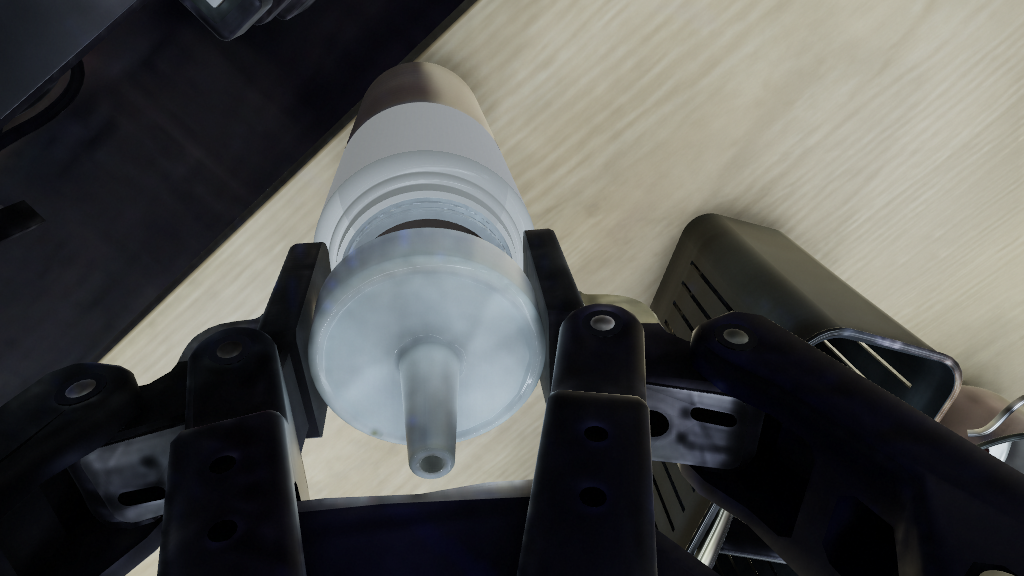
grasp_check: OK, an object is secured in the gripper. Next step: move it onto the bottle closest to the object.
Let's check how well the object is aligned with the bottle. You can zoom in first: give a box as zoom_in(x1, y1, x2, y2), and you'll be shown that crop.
zoom_in(180, 100, 600, 520)
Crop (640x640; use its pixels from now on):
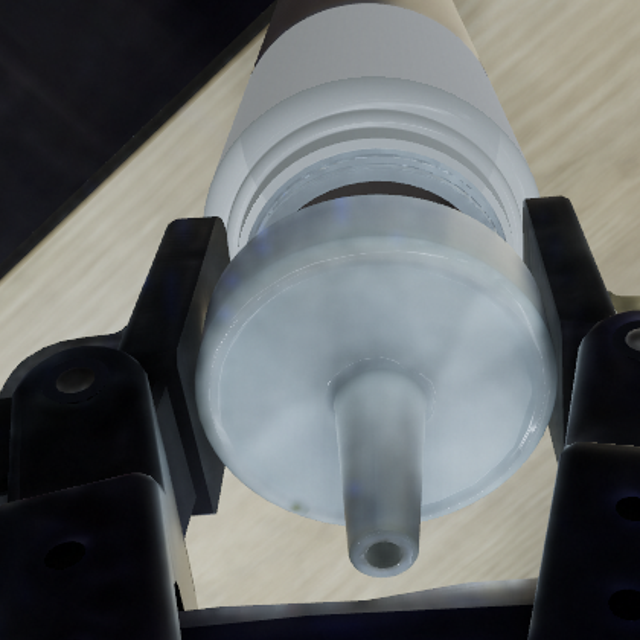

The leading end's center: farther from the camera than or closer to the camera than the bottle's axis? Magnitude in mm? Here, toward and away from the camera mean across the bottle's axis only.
0 mm

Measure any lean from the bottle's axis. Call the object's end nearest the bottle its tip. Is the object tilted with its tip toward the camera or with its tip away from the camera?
It's tilted 4.9° with its tip toward the camera.

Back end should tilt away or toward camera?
toward
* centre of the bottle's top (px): [379, 290]
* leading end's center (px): [379, 344]
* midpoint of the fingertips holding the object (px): [379, 262]
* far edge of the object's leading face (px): [385, 473]
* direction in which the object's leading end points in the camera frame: [-0.12, -0.52, 0.85]
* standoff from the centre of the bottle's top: 14 mm
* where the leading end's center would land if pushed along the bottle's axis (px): [377, 291]
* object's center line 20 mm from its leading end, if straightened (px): [383, 442]
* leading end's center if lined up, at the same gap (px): [382, 343]
